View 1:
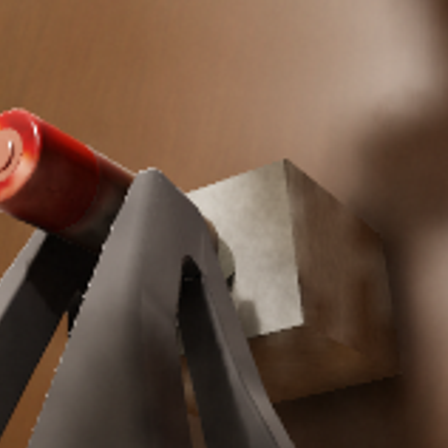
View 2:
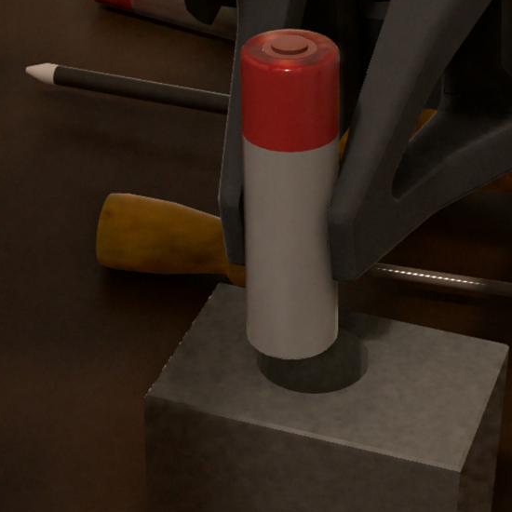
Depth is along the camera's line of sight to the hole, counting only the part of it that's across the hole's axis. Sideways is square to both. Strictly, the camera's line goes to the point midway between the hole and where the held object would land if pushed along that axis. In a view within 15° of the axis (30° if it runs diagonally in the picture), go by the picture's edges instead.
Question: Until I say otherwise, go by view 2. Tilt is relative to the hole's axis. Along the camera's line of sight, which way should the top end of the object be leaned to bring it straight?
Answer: Toward the camera

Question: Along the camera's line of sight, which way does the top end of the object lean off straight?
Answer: Away from the camera

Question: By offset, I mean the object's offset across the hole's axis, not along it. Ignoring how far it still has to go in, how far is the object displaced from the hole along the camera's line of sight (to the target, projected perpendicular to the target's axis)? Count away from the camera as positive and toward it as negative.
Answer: -2.0 mm

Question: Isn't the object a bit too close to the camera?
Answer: Yes

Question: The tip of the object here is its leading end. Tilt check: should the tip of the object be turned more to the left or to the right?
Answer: left

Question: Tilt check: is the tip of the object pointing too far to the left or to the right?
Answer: right

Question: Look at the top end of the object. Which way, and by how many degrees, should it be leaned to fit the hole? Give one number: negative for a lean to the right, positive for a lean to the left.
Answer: -2°

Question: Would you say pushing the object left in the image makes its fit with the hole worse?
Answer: Yes

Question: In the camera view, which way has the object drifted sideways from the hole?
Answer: To the left
